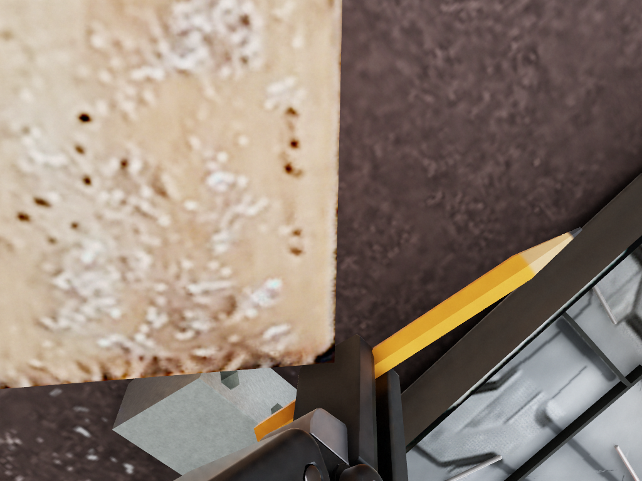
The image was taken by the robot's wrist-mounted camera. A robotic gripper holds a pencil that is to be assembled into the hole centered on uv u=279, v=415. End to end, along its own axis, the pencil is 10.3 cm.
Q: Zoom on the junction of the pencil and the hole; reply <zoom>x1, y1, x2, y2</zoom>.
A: <zoom>140, 311, 310, 481</zoom>
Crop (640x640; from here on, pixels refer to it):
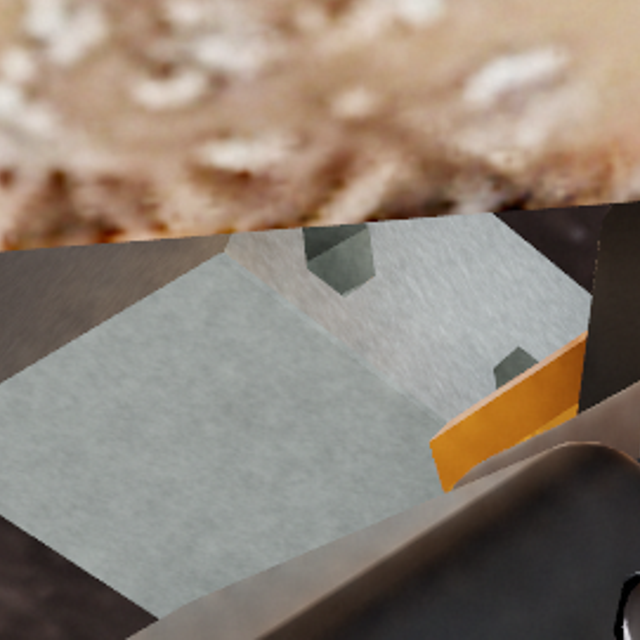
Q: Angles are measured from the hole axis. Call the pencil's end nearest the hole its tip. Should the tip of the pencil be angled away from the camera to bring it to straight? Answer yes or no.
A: yes
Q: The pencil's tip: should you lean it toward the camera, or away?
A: away
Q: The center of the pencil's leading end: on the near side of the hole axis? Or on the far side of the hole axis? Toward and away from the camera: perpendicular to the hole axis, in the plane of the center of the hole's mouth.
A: Near side
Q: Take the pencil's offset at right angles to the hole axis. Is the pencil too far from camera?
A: No
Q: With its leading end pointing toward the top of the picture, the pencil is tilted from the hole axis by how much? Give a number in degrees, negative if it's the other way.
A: -7
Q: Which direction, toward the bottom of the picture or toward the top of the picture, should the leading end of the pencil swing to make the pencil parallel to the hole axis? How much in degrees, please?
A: Up, 7°
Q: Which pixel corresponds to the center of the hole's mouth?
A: (527, 394)
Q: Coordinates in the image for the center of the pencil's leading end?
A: (462, 469)
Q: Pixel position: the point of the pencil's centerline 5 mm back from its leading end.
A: (511, 437)
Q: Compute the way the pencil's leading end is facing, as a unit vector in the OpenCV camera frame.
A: [-0.78, 0.58, 0.23]
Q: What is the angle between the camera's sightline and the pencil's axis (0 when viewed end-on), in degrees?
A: 59°
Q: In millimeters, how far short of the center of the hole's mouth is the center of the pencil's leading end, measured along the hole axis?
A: 12 mm
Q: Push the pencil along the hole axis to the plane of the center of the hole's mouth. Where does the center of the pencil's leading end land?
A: (363, 515)
